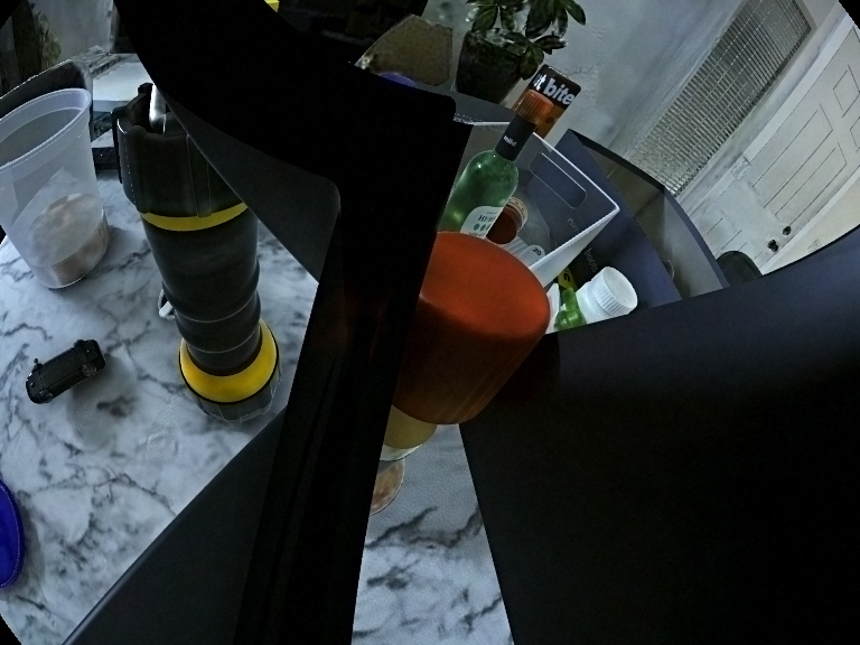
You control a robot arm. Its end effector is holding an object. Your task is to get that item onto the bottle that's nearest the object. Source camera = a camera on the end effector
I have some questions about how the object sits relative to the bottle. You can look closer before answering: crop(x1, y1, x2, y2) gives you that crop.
crop(270, 250, 550, 530)
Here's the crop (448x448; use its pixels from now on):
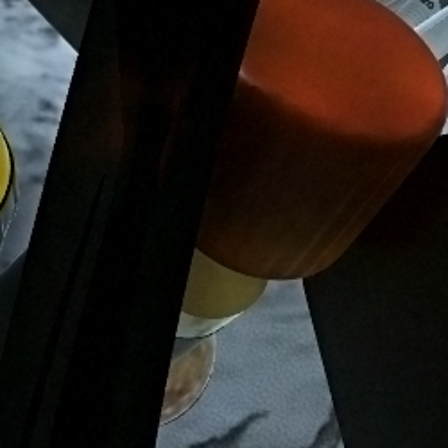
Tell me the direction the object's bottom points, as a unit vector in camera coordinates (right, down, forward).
[-0.33, 0.67, 0.67]
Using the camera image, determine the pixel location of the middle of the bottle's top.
(208, 253)
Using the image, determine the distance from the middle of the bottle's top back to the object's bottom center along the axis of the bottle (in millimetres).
25 mm
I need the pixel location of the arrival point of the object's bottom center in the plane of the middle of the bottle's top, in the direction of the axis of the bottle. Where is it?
(200, 259)
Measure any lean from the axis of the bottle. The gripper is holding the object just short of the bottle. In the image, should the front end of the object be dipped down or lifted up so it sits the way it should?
up
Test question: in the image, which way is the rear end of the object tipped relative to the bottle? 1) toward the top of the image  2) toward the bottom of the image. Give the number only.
1
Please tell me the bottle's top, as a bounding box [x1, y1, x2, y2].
[142, 193, 270, 318]
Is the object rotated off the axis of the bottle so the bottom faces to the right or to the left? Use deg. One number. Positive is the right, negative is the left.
1
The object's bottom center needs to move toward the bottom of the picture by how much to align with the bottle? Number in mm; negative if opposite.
-1
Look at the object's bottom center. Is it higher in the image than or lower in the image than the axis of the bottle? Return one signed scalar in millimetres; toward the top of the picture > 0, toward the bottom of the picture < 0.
-1
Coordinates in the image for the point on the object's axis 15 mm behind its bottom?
(313, 96)
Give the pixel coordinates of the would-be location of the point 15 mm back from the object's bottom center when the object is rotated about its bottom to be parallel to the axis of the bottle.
(318, 118)
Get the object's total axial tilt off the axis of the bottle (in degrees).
10°
